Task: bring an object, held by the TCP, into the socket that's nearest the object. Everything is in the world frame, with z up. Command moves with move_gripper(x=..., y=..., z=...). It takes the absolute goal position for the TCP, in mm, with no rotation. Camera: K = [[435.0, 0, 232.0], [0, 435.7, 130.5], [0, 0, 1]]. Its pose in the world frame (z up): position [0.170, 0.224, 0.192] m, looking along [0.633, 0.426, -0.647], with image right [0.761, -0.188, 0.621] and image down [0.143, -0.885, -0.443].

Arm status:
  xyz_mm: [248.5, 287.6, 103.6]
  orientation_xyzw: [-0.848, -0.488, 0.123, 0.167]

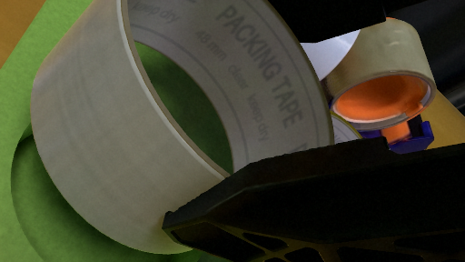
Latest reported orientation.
[-0.848, -0.488, 0.123, 0.167]
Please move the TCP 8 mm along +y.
move_gripper(x=248.5, y=295.6, z=103.6)
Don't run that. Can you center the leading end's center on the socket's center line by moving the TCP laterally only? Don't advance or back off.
move_gripper(x=254.3, y=281.6, z=103.6)
